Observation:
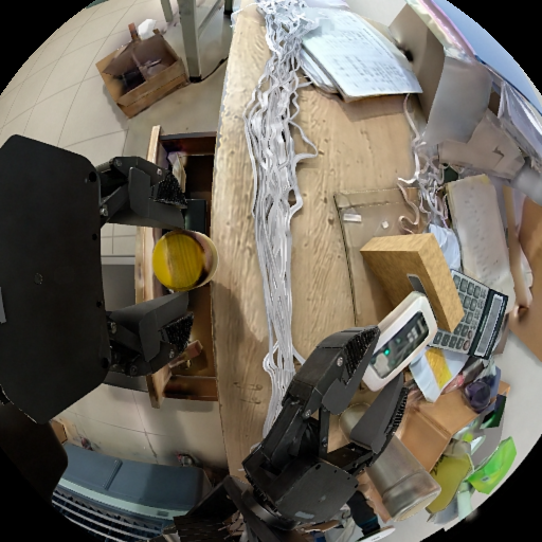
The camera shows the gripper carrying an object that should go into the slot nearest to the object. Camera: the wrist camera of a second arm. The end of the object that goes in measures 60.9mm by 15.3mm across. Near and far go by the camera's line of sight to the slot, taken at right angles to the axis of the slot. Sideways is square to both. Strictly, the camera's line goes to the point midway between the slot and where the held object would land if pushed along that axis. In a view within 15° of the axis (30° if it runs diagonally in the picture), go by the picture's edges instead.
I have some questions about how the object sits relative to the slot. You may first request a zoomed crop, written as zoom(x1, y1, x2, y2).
zoom(330, 260, 480, 410)
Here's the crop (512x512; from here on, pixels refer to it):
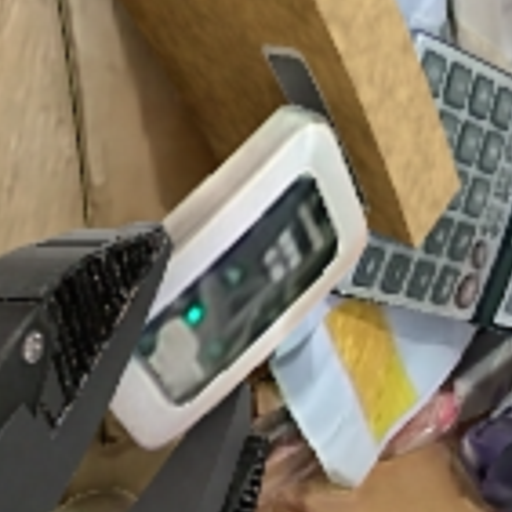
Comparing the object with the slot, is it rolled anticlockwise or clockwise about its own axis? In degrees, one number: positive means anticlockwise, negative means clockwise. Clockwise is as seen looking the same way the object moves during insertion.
-1.8
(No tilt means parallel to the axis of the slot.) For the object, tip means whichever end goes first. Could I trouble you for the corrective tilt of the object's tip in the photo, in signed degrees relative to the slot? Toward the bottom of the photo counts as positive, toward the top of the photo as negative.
-2.8°
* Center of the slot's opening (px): [320, 133]
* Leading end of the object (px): [338, 169]
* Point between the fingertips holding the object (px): [215, 291]
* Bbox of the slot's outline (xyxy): [264, 52, 368, 208]
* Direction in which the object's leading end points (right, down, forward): [0.78, -0.62, 0.00]
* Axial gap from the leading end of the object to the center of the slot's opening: 3.9 mm
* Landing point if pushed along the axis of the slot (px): [345, 160]
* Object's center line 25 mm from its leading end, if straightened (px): [288, 229]
